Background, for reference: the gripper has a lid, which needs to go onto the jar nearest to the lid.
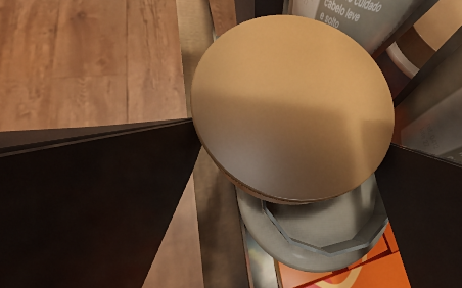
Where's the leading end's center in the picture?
(293, 115)

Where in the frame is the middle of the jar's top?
(331, 175)

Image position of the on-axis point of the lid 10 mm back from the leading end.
(298, 105)

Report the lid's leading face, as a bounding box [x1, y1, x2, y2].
[201, 45, 371, 204]

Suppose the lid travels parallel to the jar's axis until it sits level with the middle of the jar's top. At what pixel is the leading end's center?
(290, 123)

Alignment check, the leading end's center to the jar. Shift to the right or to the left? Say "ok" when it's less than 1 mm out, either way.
Right

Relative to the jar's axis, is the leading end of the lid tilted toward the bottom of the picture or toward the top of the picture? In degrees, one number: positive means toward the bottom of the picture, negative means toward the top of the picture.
0

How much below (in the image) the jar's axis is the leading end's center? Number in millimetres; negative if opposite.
-24.5

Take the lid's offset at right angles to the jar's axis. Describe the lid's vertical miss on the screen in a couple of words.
Too far up

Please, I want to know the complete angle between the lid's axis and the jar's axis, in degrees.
0
